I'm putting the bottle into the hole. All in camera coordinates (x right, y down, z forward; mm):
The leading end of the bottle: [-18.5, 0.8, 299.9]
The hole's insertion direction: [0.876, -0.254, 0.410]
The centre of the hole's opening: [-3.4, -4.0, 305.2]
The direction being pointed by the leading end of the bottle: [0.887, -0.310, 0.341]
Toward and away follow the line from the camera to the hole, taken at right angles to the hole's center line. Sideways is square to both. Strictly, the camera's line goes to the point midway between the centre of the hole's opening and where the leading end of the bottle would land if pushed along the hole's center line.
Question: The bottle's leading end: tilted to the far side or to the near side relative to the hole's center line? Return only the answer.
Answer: near side
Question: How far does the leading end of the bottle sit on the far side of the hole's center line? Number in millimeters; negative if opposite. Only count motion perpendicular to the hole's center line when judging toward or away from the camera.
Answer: 2
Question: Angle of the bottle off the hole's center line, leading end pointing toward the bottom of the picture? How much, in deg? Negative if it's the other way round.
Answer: -3.0
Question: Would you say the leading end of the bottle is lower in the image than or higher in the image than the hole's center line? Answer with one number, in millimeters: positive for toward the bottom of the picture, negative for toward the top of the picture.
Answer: 0
